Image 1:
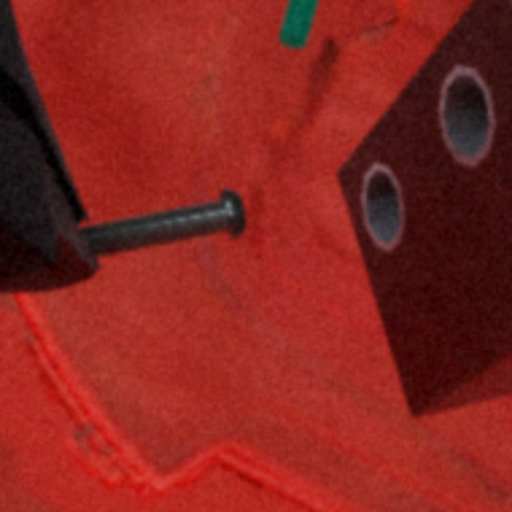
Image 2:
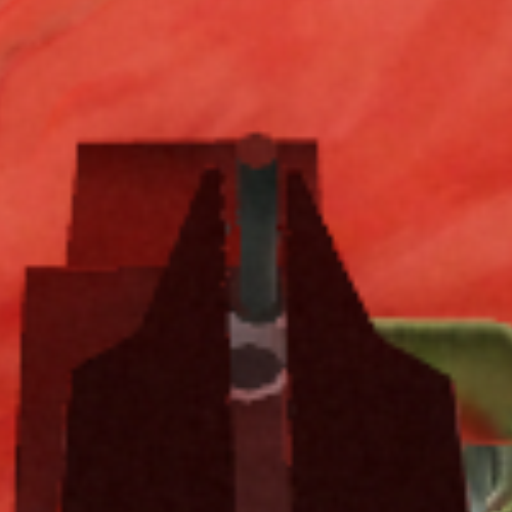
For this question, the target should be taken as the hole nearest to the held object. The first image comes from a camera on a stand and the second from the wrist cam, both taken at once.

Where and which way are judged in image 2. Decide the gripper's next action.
Swing the held object's tail end 15° down in the image, pivoting on its leading end. Shift the held object 1.6 mm left. Then guide it straight in.

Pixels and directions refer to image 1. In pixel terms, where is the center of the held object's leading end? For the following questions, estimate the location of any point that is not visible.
(244, 211)

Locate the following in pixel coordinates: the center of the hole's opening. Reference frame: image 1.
(382, 207)

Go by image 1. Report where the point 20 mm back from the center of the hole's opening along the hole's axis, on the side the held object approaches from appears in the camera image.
(240, 224)

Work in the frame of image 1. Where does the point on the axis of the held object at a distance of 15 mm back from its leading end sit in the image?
(121, 236)

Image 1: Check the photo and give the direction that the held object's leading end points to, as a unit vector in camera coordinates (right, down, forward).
[0.94, -0.18, 0.29]

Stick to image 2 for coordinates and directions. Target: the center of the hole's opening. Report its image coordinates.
(246, 349)

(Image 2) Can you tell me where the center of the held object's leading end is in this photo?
(258, 306)

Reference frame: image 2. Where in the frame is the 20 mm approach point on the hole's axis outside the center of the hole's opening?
(242, 302)

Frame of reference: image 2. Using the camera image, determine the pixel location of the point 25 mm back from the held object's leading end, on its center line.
(256, 172)

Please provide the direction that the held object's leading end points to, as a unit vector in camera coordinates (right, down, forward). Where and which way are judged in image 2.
[0.07, 0.67, 0.74]

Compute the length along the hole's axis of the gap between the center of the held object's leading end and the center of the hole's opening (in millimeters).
19.0 mm

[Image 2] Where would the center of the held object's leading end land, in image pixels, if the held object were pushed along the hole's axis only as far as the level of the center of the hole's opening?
(261, 350)

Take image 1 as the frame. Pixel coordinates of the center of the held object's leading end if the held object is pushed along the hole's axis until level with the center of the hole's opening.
(379, 195)

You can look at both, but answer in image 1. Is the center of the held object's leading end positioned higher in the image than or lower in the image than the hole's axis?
higher

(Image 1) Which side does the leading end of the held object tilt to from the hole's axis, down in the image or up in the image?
up

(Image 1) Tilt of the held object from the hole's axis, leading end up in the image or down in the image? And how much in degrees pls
up, 5°
